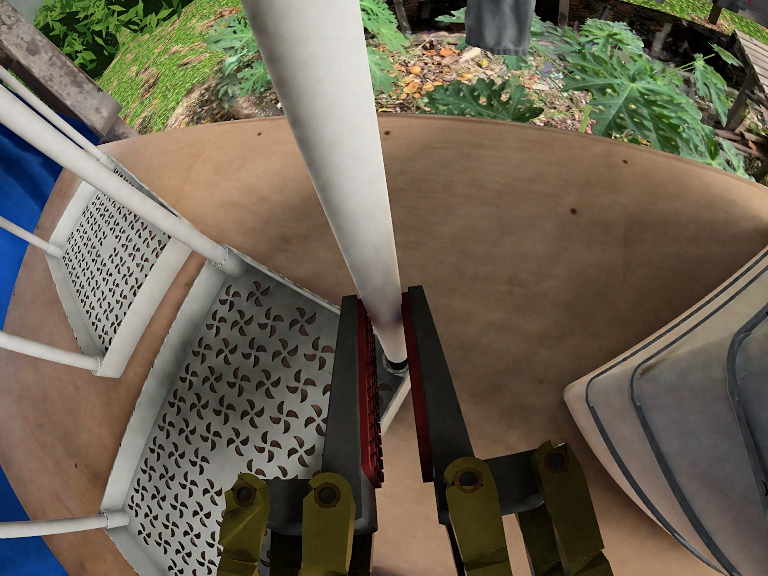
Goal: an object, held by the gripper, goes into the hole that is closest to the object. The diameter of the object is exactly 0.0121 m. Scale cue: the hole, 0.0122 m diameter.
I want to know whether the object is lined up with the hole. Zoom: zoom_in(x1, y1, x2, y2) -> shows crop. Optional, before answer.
zoom_in(350, 280, 450, 380)
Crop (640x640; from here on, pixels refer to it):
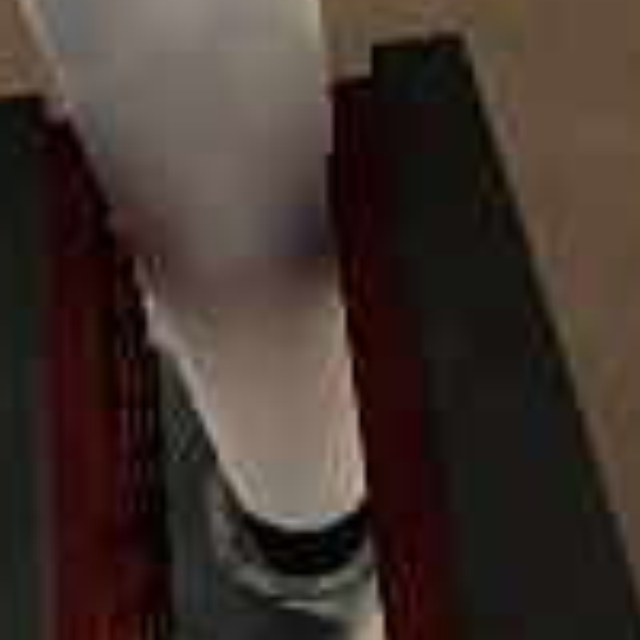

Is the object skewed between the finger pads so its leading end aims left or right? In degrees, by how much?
0°

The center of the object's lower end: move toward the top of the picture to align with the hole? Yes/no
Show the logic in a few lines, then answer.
Leading end at (301, 457), hole at (298, 503)
Gap along the axis ≈ 3.2 mm
Pushed straight in, it lands at (309, 462)
Its miss has a component of 40.6 px toward the top of the picture
Scale that way ≈ 12.02 px/mm
Offset = 40.6 / 12.02 = 3.4 mm
=> no

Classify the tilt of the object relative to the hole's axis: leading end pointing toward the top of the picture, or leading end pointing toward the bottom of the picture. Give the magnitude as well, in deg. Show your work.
Leading end at (301, 457)
50 mm back along its center line: (253, 283)
If it were straight, that would be at (124, 344)
The difference has a component of 57.5 px toward the top of the picture
At about 16.21 px/mm, that's 57.5 / 16.21 = 3.5 mm
Its rear end leans asin(3.5 / 50) = 4° that way, so its leading end points toward the bottom of the picture
=> 4° down

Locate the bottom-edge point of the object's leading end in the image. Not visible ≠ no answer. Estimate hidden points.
(301, 531)

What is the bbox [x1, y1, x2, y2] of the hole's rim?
[225, 429, 373, 578]

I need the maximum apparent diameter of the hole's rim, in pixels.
151

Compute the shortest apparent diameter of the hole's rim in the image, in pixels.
144

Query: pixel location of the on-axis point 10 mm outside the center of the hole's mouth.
(271, 488)

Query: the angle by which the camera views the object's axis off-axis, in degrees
13

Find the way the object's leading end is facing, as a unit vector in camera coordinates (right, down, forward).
[0.09, 0.38, 0.92]
